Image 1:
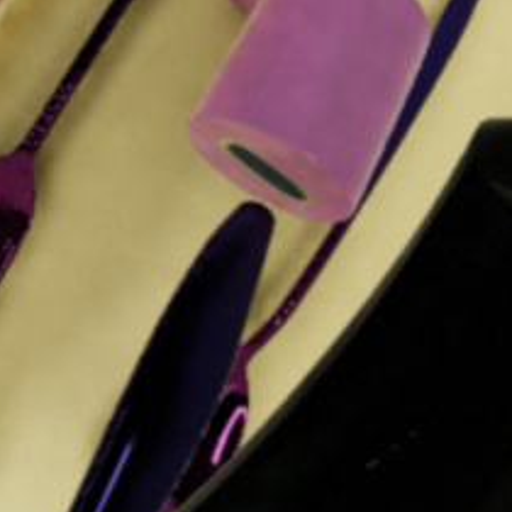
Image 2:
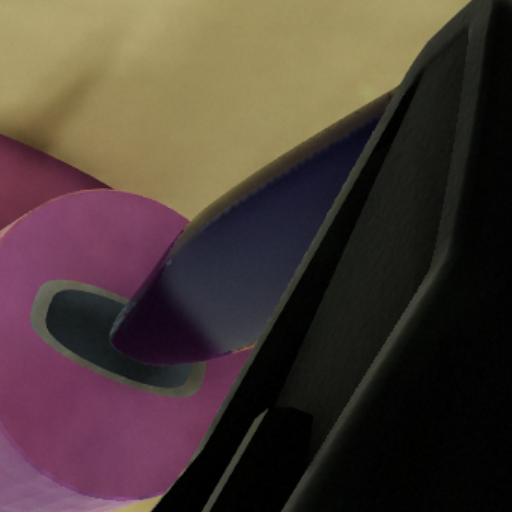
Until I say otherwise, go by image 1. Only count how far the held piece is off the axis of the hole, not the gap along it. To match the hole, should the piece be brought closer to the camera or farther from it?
Farther
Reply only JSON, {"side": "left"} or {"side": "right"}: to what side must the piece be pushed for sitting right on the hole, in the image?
{"side": "left"}
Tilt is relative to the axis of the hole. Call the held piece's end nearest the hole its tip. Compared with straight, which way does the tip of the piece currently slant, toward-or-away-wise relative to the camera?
Toward the camera
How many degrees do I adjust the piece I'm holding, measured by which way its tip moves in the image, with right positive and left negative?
5°
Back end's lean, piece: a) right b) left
a
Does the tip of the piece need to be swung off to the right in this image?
Yes.
